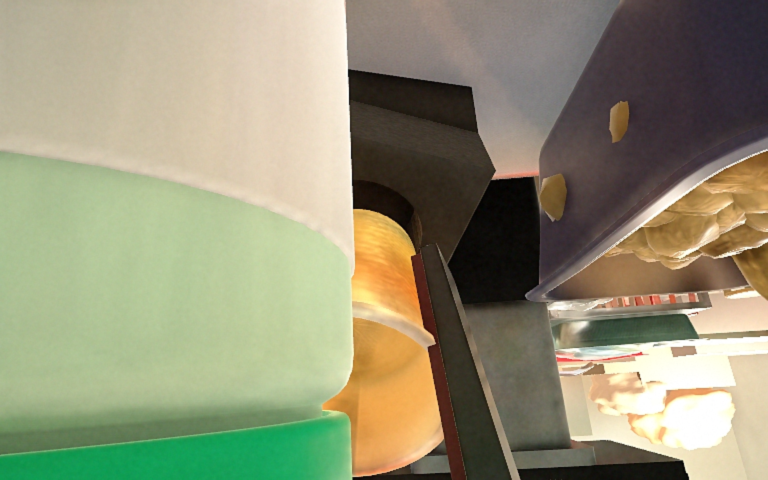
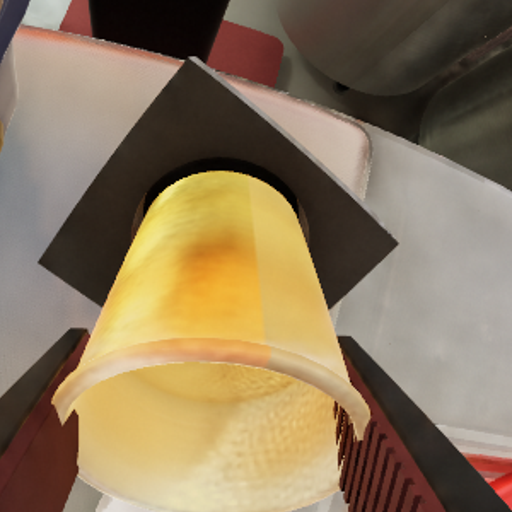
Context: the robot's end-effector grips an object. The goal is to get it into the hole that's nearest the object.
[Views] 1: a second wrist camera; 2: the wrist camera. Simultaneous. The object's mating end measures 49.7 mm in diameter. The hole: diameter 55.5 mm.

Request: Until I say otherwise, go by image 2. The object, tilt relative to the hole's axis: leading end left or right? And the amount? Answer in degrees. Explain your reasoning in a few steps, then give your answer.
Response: Leading end at [221, 238]
50 mm back along its center line: [214, 373]
If it were straight, that would be at [219, 335]
The difference has a component of 4.0 px left
At about 4.84 px/mm, that's 4.0 / 4.84 = 0.8 mm
Its tail end leans asin(0.8 / 50) = 1° that way, so its leading end points right
Answer: 1° right
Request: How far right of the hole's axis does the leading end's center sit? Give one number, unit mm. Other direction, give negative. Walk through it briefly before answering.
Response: Leading end at [221, 238], hole at [220, 245]
Gap along the axis ≈ 7.3 mm
Pushed straight in, it lands at [221, 229]
Its miss has a component of 1.1 px right
Scale that way ≈ 3.27 px/mm
Offset = 1.1 / 3.27 = 0.3 mm
Answer: +0.3
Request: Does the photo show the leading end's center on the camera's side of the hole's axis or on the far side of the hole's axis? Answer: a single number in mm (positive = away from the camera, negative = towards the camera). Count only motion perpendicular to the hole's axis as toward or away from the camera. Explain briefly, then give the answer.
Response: Image 2: leading end at [221, 238], hole at [220, 245]
Image 1: leading end at [358, 259], hole at [353, 238]
Let g be the gap along the axis, d the offset away from image 2's camera, and s the offset to the right in image 2
s ≈ 0.3 mm
In image 2 it looks -1.9 mm out along the axis: 0.39 g + 0.92 d = -1.9
In image 1 it looks 8.4 mm out along the axis: 0.64 g - 0.7 d + 0.32 s = 8.4
Solving: g = 7.3 mm, d = -5.2 mm
Answer: -5.2
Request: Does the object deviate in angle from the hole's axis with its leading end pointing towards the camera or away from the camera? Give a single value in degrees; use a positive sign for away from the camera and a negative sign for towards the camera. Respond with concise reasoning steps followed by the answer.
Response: If it were straight, the object would be seen about 22° from end-on
It's seen about 35° from end-on
Its tail end leans 35 - 22 = 13° away from the camera, so its leading end points towards the camera
Answer: -13
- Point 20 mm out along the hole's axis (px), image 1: [353, 273]
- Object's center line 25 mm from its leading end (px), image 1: [353, 296]
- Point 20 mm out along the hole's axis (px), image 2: [219, 274]
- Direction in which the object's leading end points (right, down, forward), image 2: [0.05, -0.67, 0.74]
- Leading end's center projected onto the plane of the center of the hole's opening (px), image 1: [358, 247]
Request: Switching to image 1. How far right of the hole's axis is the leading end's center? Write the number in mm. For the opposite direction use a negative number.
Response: +1.8
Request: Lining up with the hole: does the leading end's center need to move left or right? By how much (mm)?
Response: 1.8 mm left
